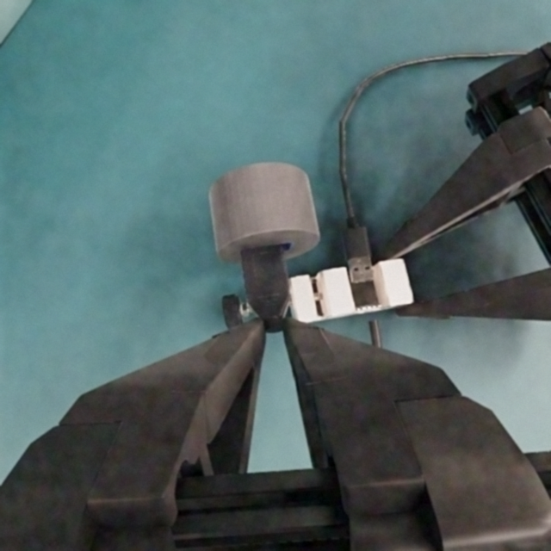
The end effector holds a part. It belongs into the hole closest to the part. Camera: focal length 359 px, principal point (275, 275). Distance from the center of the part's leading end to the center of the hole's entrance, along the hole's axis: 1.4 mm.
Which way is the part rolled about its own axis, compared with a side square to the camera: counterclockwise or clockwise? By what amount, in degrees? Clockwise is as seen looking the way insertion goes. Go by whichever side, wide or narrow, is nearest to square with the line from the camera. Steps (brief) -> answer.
Across its leading end, its midline runs from (240, 254) to (281, 248)
Square to the camera, that would run from (240, 254) to (281, 247)
So it's rolled about 2° clockwise
Answer: 2 degrees clockwise
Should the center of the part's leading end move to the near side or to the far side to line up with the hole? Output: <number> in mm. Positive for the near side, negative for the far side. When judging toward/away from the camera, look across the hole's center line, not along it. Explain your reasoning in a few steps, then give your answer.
Leading end at (260, 251), hole at (269, 249)
Gap along the axis ≈ 1.4 mm
Pushed straight in, it lands at (260, 247)
Its miss has a component of 2.8 px to the near side
Scale that way ≈ 0.71 px/mm
Offset = 2.8 / 0.71 = 3.9 mm
Answer: -3.9
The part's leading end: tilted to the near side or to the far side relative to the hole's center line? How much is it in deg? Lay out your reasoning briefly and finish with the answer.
If it were straight, the part would be seen about 73° from end-on
It's seen about 62° from end-on
Its back end leans 73 - 62 = 11° to the near side, so its leading end points to the far side
Answer: 11 degrees to the far side
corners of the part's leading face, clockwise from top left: (239, 248), (281, 242), (281, 253), (241, 259)
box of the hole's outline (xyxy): [246, 242, 292, 256]
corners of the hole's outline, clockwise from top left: (246, 248), (292, 242), (289, 250), (247, 256)
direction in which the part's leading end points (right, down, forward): [-0.16, -0.90, 0.41]
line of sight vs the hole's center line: 73 degrees
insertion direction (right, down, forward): [-0.16, -0.96, 0.23]
